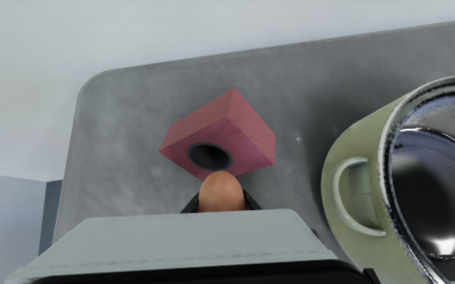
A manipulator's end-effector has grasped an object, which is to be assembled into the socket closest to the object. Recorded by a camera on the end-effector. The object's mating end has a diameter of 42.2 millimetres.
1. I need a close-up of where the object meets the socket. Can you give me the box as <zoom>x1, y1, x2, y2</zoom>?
<zoom>140, 80, 280, 220</zoom>
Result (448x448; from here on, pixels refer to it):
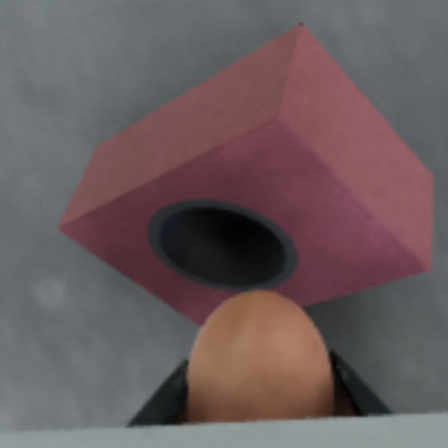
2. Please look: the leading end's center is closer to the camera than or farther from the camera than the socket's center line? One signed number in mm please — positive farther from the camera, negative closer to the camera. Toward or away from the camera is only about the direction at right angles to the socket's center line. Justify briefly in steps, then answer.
Leading end at (256, 293), socket at (222, 249)
Gap along the axis ≈ 17.6 mm
Pushed straight in, it lands at (266, 248)
Its miss has a component of 11.9 px closer to the camera
Scale that way ≈ 1.72 px/mm
Offset = 11.9 / 1.72 = 6.9 mm
So: -6.9
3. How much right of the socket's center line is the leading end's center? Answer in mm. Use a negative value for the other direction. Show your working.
Leading end at (256, 293), socket at (222, 249)
Gap along the axis ≈ 17.6 mm
Pushed straight in, it lands at (266, 248)
Its miss has a component of 43.0 px right
Scale that way ≈ 3.03 px/mm
Offset = 43.0 / 3.03 = 14.2 mm
So: 14.2
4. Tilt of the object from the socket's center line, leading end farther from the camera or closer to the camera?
Closer
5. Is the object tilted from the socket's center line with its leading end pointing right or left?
Left
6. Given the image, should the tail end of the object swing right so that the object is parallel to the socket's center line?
No
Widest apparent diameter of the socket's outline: 131 px
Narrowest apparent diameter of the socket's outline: 73 px
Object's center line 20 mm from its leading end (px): (258, 358)
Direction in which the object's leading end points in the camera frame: [-0.05, -0.89, 0.46]
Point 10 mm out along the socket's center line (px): (215, 274)
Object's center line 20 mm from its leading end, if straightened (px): (243, 351)
